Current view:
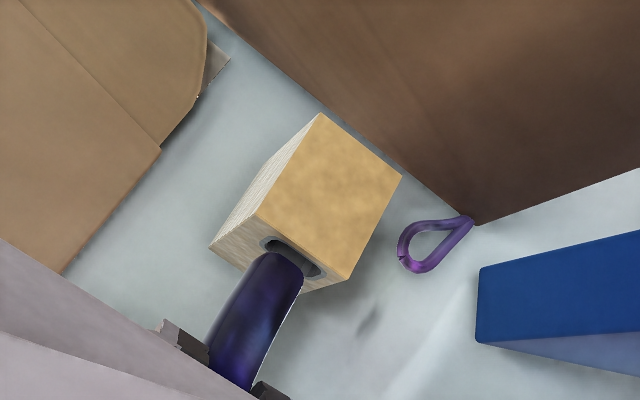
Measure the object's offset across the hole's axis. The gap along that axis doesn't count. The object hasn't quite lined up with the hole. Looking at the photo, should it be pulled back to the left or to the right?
It should be pulled back to the right.
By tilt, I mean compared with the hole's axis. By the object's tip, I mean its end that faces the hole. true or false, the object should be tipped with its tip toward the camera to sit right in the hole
true
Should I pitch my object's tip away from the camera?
No.
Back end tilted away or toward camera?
toward
